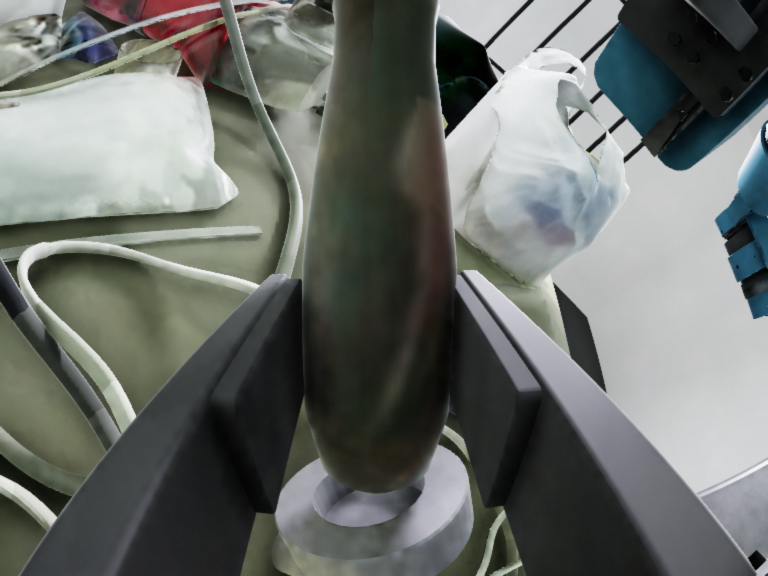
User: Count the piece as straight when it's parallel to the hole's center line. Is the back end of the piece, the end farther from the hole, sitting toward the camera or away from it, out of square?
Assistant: Toward the camera
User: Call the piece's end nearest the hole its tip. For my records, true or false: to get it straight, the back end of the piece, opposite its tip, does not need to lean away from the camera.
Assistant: False
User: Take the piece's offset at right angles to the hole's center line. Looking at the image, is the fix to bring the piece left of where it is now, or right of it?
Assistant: The fix is to bring it left.
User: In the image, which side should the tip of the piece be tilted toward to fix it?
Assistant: Right
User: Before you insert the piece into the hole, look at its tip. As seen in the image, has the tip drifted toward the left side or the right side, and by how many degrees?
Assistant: The left side, 13 degrees
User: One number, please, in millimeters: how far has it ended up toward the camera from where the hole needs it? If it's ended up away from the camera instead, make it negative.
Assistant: +0.9 mm
